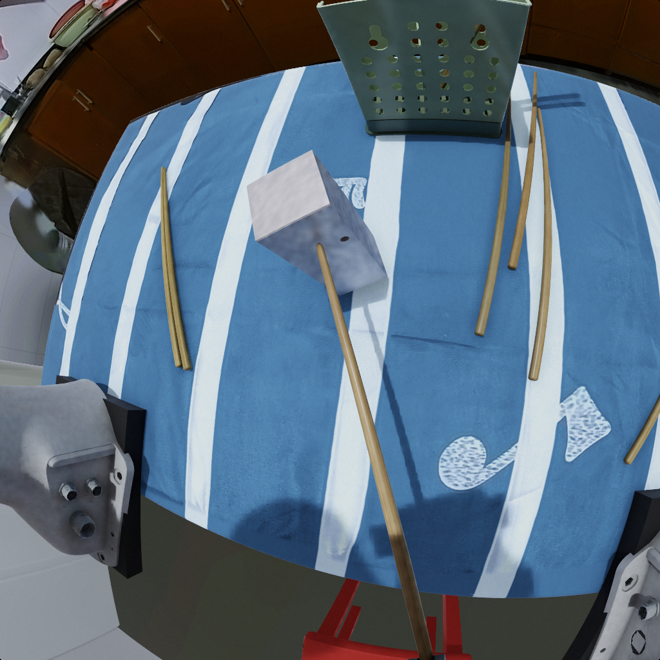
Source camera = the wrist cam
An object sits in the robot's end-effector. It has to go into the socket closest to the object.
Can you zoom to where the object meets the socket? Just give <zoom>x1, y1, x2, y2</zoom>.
<zoom>250, 200, 360, 310</zoom>
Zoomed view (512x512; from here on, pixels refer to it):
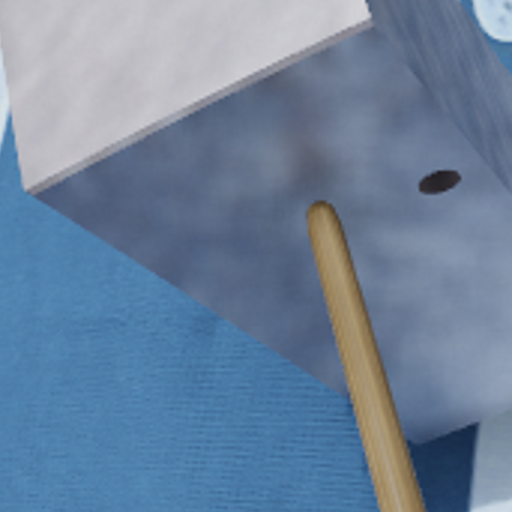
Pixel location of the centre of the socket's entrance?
(439, 182)
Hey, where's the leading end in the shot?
(318, 205)
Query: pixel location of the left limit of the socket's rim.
(418, 188)
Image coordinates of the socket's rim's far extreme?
(441, 192)
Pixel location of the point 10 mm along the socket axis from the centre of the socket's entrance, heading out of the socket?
(462, 255)
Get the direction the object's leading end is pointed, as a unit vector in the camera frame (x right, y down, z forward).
[-0.24, -0.93, 0.27]
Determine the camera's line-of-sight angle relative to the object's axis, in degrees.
59 degrees
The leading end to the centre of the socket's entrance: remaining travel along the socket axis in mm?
1.8 mm
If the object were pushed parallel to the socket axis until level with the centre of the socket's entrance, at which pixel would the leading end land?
(315, 192)
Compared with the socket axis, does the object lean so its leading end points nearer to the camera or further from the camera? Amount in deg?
further, 1 degree
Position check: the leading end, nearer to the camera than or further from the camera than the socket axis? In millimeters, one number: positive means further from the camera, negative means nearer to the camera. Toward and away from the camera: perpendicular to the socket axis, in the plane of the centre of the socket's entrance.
-5.6
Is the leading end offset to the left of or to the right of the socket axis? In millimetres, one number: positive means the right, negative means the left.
-13.8
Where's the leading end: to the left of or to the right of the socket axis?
left
